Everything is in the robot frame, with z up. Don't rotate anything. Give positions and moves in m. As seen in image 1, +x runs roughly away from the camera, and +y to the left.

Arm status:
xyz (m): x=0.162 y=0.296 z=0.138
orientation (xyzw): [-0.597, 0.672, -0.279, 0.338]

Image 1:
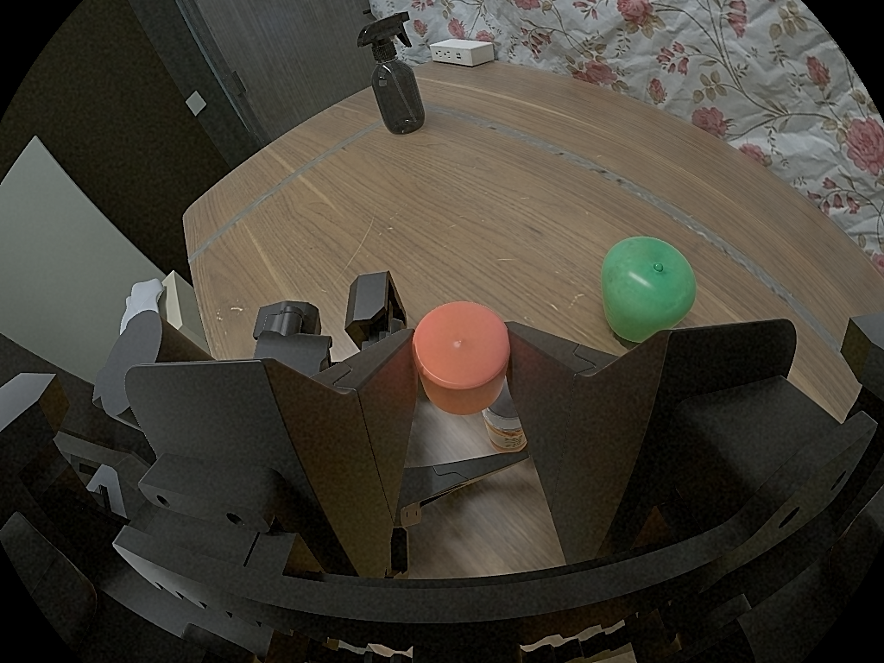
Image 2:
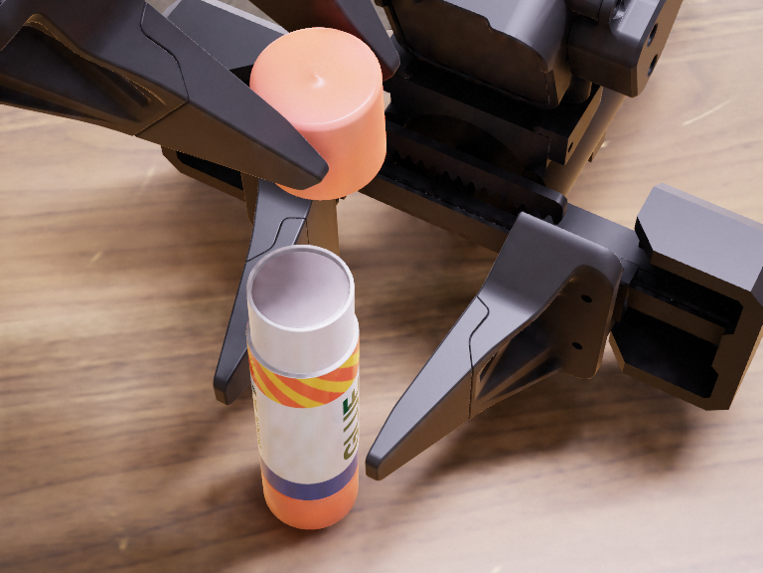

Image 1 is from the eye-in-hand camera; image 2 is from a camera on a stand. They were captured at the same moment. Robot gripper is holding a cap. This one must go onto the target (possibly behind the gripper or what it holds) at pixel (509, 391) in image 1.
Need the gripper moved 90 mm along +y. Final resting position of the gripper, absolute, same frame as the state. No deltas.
x=0.162 y=0.386 z=0.138
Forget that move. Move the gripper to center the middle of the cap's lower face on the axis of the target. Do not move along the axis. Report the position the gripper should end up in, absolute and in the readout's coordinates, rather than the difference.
x=0.164 y=0.280 z=0.138
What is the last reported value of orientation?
[-0.597, 0.672, -0.279, 0.338]
